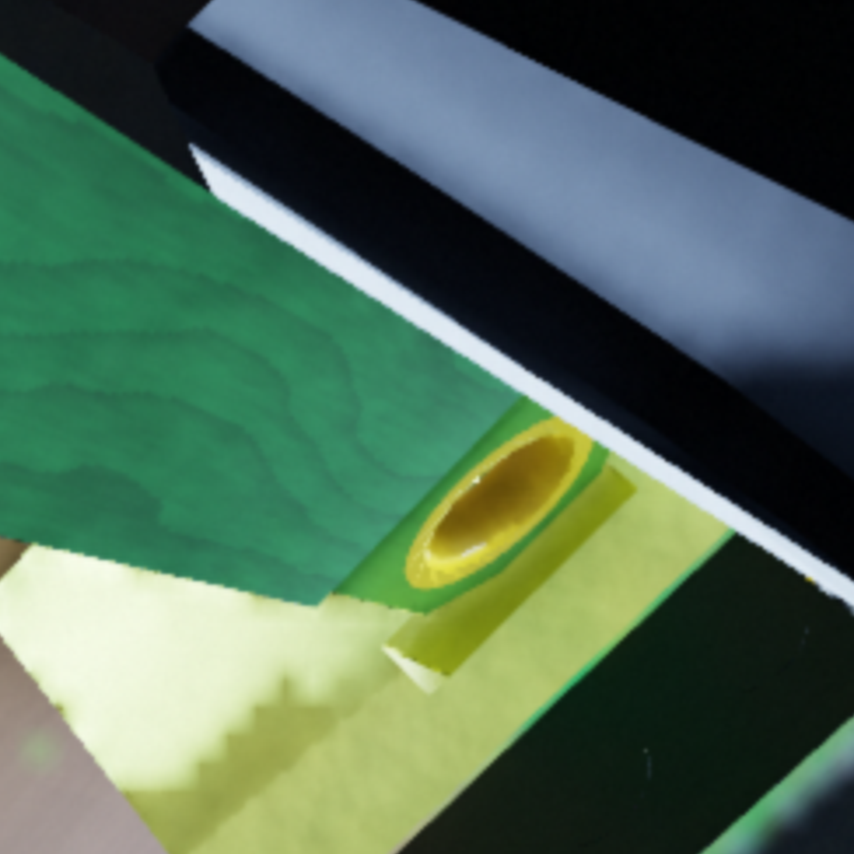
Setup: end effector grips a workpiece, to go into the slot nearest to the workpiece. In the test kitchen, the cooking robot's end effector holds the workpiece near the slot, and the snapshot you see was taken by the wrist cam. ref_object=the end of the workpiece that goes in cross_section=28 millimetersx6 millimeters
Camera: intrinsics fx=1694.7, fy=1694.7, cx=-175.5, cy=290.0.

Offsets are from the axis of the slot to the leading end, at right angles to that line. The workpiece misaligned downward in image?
No
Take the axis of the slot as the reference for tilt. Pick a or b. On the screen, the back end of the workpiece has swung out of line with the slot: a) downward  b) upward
a
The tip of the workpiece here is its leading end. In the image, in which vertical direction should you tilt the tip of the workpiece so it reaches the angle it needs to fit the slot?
Down
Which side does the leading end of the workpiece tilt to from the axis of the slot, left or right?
Right
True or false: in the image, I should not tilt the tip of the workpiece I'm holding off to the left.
False
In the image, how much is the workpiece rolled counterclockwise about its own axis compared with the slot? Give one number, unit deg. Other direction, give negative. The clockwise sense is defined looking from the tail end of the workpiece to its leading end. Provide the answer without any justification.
-2
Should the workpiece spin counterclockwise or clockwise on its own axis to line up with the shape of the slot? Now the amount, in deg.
Counterclockwise, 2 degrees
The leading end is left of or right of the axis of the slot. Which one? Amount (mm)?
Right, 4.0 mm
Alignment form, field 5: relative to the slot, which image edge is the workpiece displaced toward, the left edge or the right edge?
Right edge
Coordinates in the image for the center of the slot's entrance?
(506, 570)
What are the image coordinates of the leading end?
(528, 502)
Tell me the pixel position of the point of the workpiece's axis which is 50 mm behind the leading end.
(308, 410)
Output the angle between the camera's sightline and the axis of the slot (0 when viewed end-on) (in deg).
20 degrees
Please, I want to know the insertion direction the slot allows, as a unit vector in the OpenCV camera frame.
[0.61, 0.31, 0.73]
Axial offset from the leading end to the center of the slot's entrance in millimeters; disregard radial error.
3.4 mm
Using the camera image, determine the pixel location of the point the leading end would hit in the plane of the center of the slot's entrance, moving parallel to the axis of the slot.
(538, 510)
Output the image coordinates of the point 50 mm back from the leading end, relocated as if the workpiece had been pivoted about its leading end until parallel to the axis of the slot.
(331, 358)
